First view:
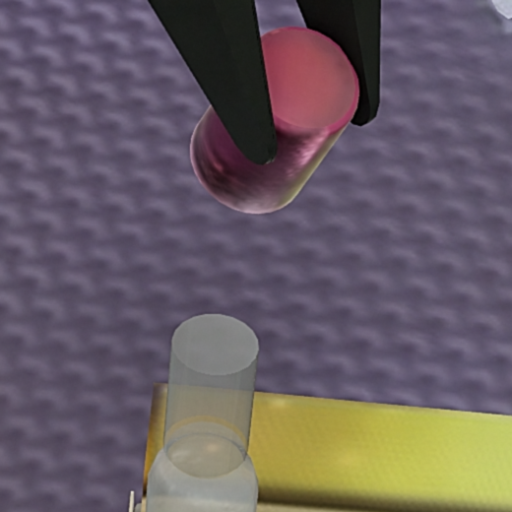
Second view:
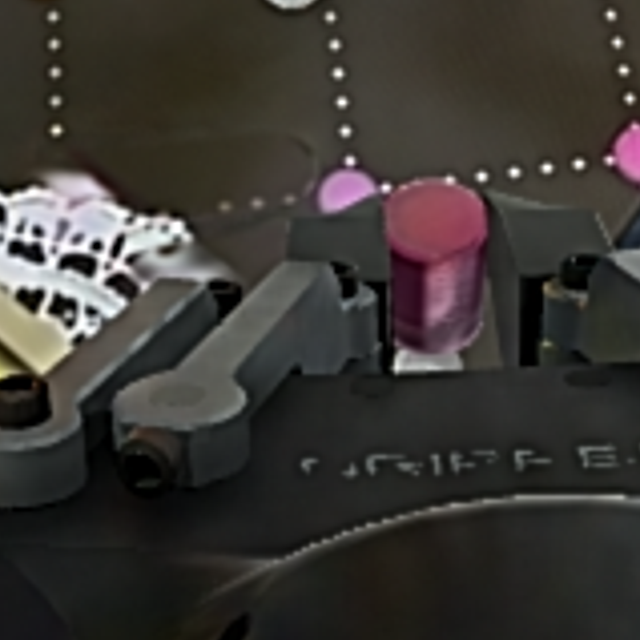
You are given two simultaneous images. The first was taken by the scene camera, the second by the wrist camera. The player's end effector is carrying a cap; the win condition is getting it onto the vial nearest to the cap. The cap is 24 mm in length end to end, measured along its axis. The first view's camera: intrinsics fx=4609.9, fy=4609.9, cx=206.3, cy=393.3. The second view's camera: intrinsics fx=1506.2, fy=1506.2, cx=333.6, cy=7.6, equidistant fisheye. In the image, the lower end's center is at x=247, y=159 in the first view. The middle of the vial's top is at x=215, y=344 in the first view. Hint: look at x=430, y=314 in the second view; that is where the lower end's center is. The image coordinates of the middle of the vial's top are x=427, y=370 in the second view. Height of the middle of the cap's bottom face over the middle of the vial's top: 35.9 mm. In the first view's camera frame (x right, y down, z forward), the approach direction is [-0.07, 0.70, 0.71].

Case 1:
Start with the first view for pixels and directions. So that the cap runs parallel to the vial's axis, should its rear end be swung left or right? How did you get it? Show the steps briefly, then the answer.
Lower end at x=247, y=159
20 mm back along its center line: x=294, y=91
If it were straight, that would be at x=258, y=49
The difference has a component of 40.3 px right
At about 7.42 px/mm, that's 40.3 / 7.42 = 5.4 mm
Its rear end leans asin(5.4 / 20) = 16° that way, so its lower end points left
So: Left
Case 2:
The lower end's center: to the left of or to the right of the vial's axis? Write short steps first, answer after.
Lower end at x=247, y=159, vial at x=215, y=344
Gap along the axis ≈ 35.9 mm
Pushed straight on, it lands at x=229, y=343
Its miss has a component of 13.8 px right
Scale that way ≈ 6.96 px/mm
Offset = 13.8 / 6.96 = 2.0 mm
So: Right
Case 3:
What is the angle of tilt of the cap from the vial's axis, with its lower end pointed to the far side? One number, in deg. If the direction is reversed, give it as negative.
18
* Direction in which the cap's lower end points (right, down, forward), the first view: [-0.31, 0.41, 0.86]
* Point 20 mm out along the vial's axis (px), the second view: x=435, y=343
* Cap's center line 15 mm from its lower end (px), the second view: x=432, y=253
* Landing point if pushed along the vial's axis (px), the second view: x=417, y=365
